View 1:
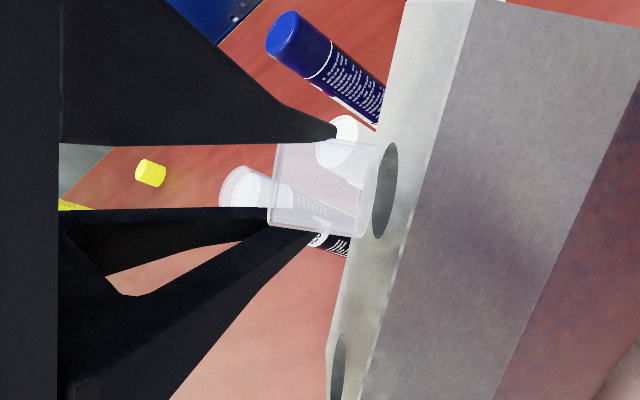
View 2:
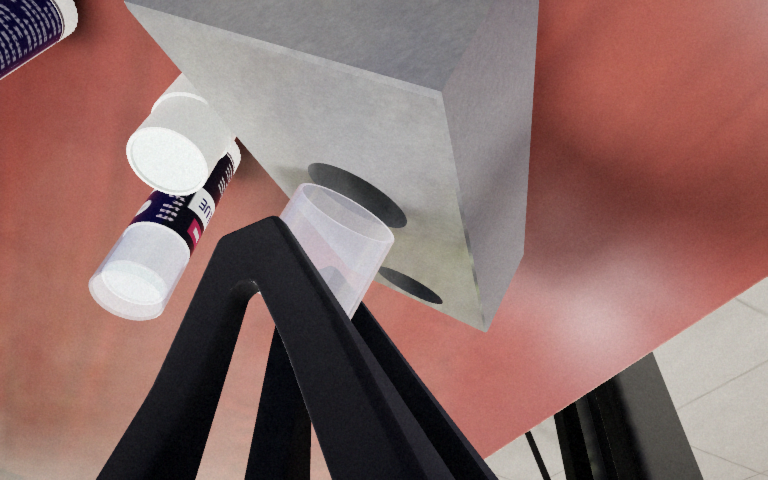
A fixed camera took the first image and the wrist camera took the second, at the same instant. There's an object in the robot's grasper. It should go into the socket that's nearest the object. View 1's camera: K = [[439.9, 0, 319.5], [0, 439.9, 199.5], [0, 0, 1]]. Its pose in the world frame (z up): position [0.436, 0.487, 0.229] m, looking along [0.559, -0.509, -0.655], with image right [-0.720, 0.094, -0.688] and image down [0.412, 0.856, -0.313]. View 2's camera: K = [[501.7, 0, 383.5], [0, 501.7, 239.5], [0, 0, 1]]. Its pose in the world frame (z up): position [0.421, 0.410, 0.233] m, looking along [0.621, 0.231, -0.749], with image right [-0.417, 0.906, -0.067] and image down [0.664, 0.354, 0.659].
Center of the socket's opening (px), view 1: [383, 190]
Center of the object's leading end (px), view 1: [366, 191]
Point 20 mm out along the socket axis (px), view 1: [309, 178]
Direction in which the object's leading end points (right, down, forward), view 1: [0.99, 0.15, 0.07]
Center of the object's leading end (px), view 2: [346, 214]
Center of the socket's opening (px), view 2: [356, 197]
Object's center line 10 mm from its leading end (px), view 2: [324, 251]
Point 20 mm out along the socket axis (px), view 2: [312, 272]
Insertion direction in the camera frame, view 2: [0.47, -0.85, 0.25]
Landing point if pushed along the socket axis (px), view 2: [355, 198]
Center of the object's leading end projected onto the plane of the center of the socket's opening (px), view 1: [382, 194]

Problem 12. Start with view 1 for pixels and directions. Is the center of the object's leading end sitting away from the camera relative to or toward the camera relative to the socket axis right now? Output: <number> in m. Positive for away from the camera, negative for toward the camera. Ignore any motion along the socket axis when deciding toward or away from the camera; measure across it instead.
+0.0013

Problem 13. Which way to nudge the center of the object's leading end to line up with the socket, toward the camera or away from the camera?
Toward

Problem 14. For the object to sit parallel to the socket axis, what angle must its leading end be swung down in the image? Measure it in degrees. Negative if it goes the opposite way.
0

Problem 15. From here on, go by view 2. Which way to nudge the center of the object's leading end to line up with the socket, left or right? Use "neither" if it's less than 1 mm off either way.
neither

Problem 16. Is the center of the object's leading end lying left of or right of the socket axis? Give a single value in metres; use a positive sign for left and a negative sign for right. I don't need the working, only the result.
0.0000

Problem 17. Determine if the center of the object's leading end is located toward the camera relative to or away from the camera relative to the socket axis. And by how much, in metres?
Away, 0.0016 m

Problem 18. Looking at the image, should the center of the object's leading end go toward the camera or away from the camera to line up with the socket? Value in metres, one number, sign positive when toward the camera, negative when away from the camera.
+0.0016
